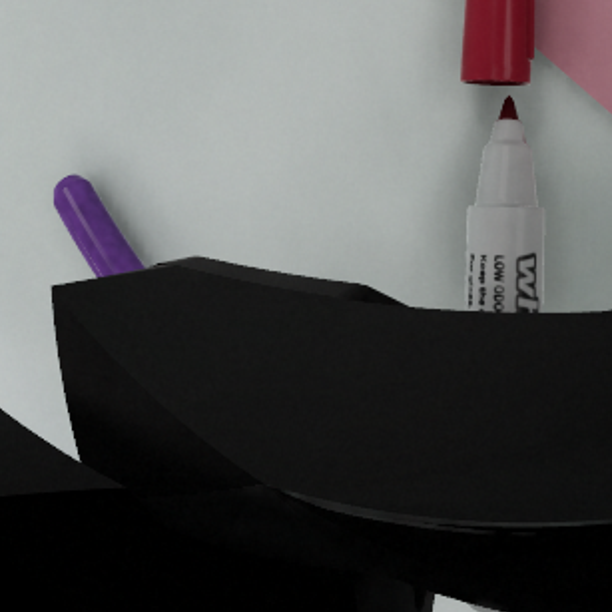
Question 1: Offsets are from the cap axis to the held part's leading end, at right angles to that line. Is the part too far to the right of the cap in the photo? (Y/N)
Y

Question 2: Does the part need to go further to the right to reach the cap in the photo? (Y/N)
N

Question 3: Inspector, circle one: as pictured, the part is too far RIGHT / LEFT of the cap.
Right

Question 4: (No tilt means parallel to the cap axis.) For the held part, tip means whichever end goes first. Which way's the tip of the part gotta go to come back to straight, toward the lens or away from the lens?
Toward

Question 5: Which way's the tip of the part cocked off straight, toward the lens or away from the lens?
Away
